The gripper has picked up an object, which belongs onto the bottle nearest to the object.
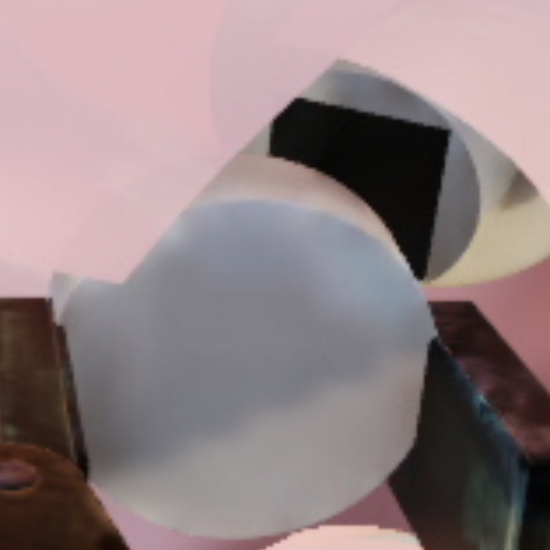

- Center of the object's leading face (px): (225, 323)
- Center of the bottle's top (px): (349, 187)
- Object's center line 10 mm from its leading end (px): (237, 367)
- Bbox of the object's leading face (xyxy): [45, 155, 411, 476]
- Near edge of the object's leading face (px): (304, 165)
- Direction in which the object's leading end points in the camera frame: [0.08, -0.39, 0.92]
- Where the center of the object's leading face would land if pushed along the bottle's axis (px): (318, 188)
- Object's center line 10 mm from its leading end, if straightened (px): (191, 372)

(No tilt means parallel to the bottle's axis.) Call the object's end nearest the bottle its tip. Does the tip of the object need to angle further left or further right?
Further right

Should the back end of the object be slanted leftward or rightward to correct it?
It should be slanted leftward.

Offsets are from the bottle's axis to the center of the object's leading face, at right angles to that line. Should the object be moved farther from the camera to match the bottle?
No

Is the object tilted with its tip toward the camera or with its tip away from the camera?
It's tilted 19° with its tip away from the camera.

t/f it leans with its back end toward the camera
true

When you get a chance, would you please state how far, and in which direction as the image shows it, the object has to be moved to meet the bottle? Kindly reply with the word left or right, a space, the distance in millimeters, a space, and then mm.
right 3.1 mm
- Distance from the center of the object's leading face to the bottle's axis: 3.9 mm
